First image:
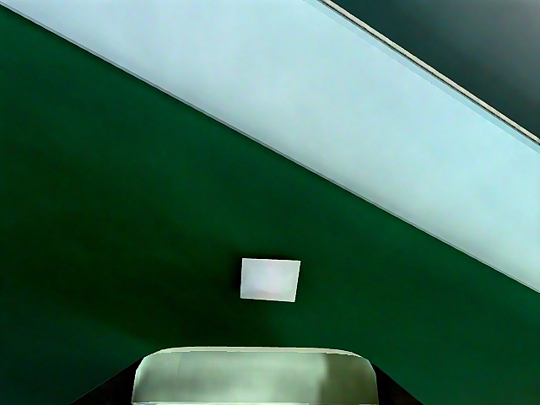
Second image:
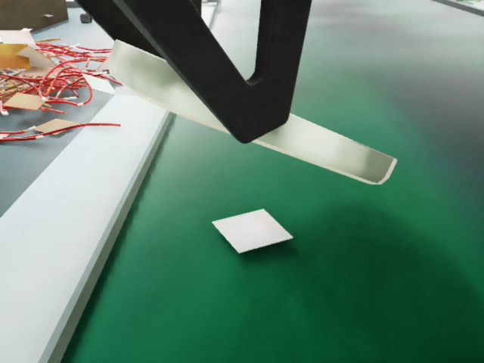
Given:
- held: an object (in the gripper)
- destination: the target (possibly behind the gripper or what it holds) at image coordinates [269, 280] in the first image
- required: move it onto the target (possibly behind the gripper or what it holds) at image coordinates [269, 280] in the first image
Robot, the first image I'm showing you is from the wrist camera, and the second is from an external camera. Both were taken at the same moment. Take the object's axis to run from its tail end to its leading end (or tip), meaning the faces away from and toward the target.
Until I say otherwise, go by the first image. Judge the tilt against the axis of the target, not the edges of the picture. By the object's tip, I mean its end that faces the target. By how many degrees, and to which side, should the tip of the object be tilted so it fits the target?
4.4° to the right
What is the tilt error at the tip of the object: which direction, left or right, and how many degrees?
Left, 4.4°
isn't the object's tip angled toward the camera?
yes
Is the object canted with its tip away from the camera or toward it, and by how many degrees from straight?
Tip toward the camera, 28.1°
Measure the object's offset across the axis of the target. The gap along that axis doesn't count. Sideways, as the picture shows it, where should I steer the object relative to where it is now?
Further right
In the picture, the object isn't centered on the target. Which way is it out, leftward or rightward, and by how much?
Leftward, 1.5 mm
